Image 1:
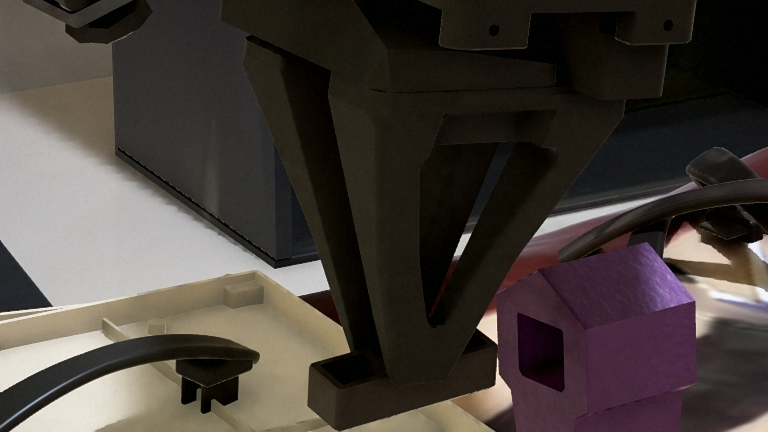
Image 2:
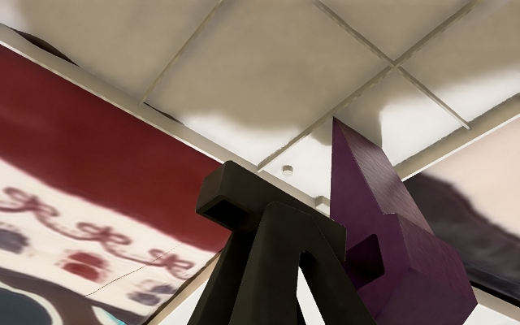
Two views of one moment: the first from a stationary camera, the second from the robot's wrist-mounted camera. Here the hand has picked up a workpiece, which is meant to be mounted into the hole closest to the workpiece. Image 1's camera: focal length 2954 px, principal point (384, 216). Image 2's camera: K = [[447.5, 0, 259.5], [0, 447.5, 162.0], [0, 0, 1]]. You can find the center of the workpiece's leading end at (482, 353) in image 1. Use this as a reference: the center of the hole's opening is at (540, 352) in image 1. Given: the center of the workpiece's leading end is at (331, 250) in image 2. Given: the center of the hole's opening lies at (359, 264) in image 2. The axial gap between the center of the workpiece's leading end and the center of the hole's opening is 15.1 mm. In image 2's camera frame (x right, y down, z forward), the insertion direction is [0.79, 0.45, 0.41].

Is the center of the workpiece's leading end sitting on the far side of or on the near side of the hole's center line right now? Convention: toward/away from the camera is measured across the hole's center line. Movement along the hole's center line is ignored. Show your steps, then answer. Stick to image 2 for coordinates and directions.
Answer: Image 2: leading end at (331, 250), hole at (359, 264)
Image 1: leading end at (482, 353), hole at (540, 352)
Let g be the gap along the axis, d the offset away from image 2's camera, and s the offset downward in image 2
s ≈ 0.1 mm
In image 2 it looks 9.1 mm out along the axis: 0.76 g + 0.66 d = 9.1
In image 1 it looks -3.3 mm across the axis (down is positive): 0.94 d - 0.34 s = -3.3
Solving: g = 15.0 mm, d = -3.5 mm
Answer: near side
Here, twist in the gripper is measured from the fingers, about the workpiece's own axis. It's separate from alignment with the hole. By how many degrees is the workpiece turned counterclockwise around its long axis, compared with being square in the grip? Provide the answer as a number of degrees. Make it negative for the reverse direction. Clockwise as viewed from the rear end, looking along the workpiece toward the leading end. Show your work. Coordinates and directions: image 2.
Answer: Across its leading end, its midline runs from (330, 268) to (332, 233)
Square in the fingers, that would run from (332, 267) to (330, 234)
So it's rolled about 8° clockwise
Answer: -8
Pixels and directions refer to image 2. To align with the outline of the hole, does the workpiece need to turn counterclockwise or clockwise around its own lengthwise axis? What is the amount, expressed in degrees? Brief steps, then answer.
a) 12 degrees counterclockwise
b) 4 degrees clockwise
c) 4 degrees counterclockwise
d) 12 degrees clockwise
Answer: Across its leading end, its midline runs from (330, 268) to (332, 233)
Matched to the hole, that would run from (332, 266) to (329, 235)
So it's rolled about 12° clockwise
Answer: a
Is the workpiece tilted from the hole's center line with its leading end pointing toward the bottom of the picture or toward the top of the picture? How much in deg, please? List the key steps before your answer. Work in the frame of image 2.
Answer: Leading end at (331, 250)
30 mm back along its center line: (252, 207)
If it were straight, that would be at (251, 210)
The difference has a component of 3.1 px toward the top of the picture
At about 3.65 px/mm, that's 3.1 / 3.65 = 0.8 mm
Its rear end leans asin(0.8 / 30) = 2° that way, so its leading end points toward the bottom of the picture
Answer: down, 2 degrees
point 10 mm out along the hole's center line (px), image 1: (506, 361)
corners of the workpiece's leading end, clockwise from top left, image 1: (466, 318), (501, 345), (497, 388), (463, 361)
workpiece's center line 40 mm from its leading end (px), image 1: (336, 395)
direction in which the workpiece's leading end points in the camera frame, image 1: [0.84, -0.21, 0.50]
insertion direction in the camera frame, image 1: [0.83, -0.19, 0.52]
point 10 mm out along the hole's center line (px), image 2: (337, 253)
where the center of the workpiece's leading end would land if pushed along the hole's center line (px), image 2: (366, 268)
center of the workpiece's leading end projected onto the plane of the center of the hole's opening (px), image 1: (534, 339)
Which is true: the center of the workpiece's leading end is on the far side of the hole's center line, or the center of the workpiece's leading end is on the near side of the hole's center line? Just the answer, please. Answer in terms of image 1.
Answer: far side
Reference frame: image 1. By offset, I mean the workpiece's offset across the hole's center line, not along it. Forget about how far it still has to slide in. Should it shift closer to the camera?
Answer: Yes
